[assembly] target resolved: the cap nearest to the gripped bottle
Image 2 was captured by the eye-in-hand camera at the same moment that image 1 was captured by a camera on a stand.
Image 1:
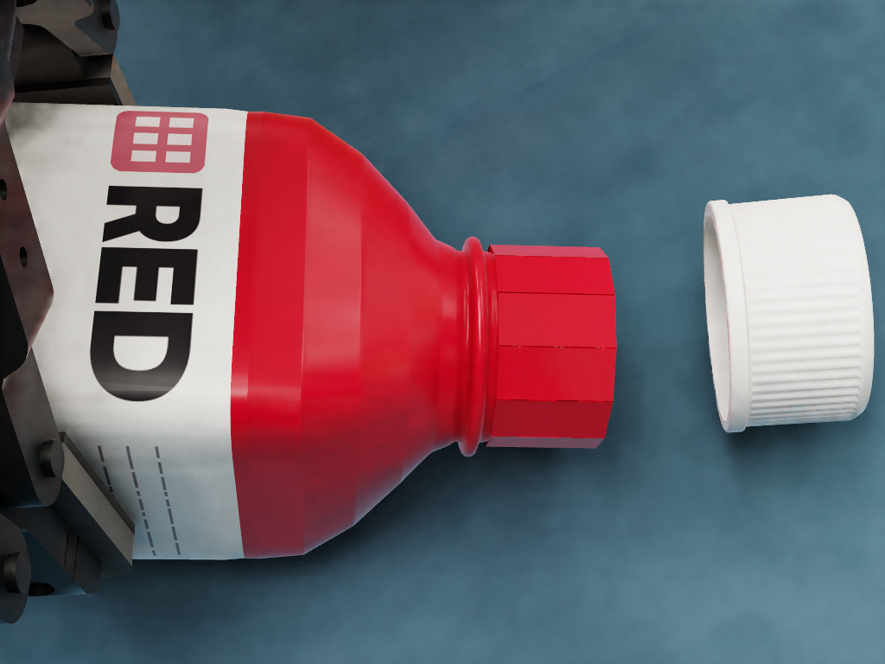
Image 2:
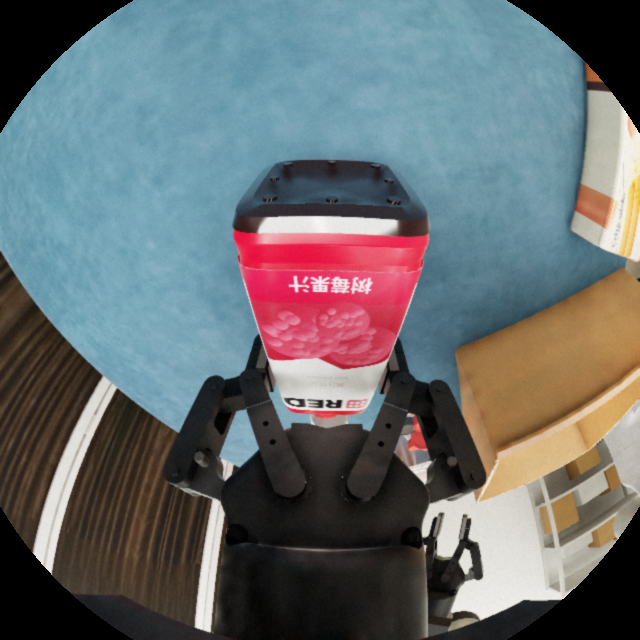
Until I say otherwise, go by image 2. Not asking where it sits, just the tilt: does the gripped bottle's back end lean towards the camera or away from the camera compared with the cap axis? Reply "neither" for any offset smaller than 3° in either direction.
Towards
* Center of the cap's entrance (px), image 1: (716, 317)
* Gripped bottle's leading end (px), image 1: (597, 347)
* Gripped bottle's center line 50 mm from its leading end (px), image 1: (296, 342)
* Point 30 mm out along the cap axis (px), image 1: (536, 331)
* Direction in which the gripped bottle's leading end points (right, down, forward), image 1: [1.00, 0.02, 0.07]
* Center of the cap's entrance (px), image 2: (329, 412)
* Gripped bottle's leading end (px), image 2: (325, 401)
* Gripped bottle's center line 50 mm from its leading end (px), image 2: (326, 376)
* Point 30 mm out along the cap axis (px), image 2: (330, 395)
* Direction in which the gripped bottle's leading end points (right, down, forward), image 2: [0.01, 0.64, 0.77]
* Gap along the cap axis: 20.0 mm
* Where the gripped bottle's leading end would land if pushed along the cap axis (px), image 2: (325, 412)
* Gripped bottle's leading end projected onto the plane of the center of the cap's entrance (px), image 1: (718, 338)
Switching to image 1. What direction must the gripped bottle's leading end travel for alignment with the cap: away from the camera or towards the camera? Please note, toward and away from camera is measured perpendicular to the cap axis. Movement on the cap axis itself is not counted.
Away
